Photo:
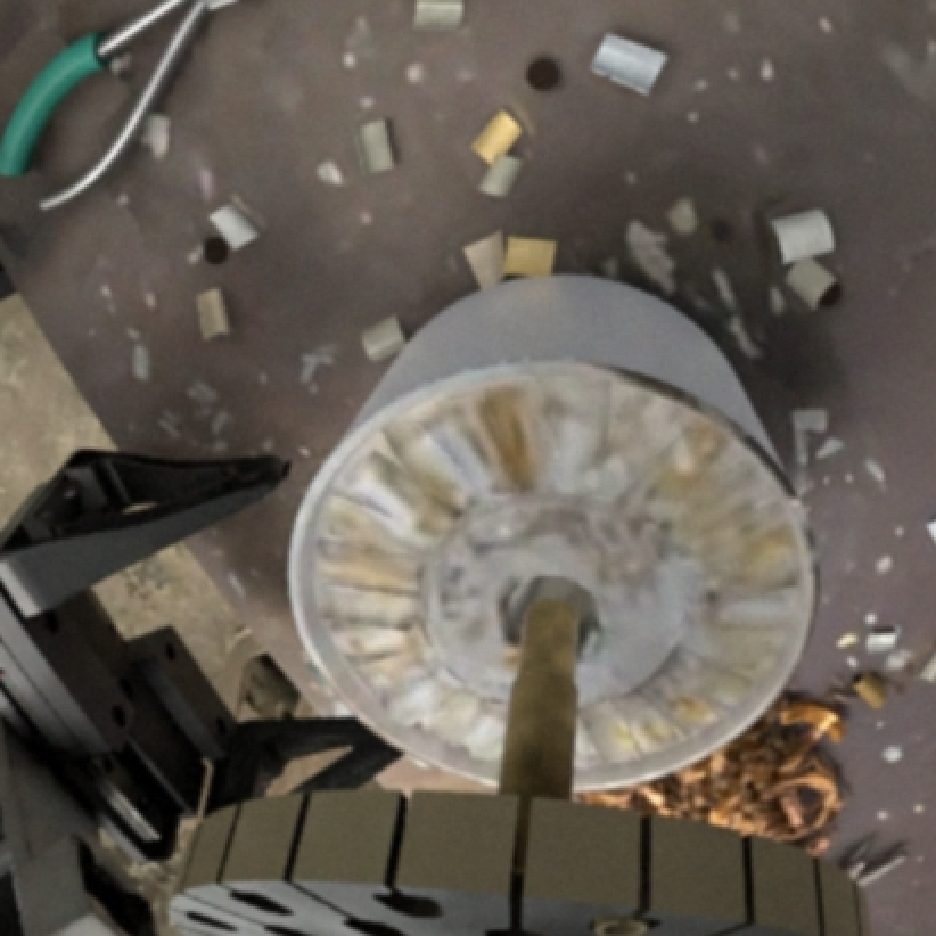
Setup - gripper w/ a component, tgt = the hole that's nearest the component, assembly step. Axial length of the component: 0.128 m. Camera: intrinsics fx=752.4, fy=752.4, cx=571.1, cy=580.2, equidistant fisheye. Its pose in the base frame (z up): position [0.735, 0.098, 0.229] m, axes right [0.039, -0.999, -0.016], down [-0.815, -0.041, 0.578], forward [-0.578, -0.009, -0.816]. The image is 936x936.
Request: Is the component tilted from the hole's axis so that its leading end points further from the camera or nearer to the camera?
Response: Nearer
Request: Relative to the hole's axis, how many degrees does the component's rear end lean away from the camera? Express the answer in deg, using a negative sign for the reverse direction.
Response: 12.6
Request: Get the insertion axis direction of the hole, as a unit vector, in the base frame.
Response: [0.00, 0.00, -1.00]
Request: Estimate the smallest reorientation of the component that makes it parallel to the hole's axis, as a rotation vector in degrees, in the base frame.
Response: [2, 13, 0]
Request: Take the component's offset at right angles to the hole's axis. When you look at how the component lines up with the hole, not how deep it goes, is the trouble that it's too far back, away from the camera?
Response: No
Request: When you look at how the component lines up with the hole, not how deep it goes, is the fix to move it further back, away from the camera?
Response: Yes
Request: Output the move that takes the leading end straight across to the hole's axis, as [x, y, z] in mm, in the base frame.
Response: [-2.7, 0.1, 0.0]
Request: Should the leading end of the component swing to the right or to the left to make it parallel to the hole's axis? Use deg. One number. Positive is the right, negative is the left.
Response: -1.6
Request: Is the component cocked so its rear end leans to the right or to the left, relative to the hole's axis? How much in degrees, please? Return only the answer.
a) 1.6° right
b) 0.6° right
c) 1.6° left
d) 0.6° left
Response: c
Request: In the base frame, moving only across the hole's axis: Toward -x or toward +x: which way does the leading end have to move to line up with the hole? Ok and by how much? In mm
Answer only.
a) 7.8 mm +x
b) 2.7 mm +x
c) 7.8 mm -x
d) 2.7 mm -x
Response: d
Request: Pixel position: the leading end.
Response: (551, 615)
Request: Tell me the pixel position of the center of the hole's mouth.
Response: (551, 618)
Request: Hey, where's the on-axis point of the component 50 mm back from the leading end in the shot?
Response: (533, 804)
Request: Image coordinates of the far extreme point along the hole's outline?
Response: (549, 657)
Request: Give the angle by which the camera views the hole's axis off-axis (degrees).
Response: 38.3°
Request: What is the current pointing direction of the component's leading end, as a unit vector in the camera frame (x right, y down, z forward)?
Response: [0.06, -0.74, 0.67]
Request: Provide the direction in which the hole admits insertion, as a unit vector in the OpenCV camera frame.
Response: [0.02, -0.58, 0.82]
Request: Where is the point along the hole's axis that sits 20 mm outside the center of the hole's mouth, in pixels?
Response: (548, 673)
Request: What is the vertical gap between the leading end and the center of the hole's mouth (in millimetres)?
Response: 2.1 mm
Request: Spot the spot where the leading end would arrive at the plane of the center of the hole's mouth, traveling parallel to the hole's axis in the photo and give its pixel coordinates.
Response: (552, 610)
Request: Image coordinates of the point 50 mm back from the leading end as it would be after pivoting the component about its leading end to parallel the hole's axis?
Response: (542, 776)
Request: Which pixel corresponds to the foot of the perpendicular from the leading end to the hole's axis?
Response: (551, 624)
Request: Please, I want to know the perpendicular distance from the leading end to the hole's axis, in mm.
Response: 2.7 mm
